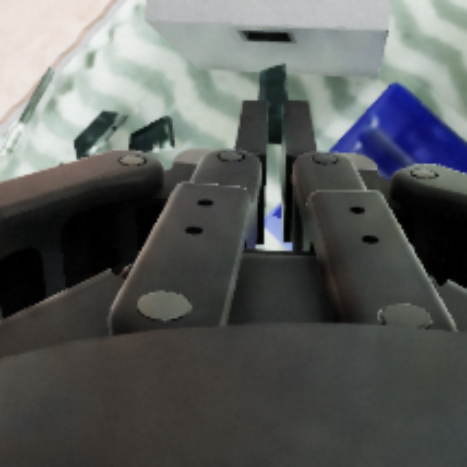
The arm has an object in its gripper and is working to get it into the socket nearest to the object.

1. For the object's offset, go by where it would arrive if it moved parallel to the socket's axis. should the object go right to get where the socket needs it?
no
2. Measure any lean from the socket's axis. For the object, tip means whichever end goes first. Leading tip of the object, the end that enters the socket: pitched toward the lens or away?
Away
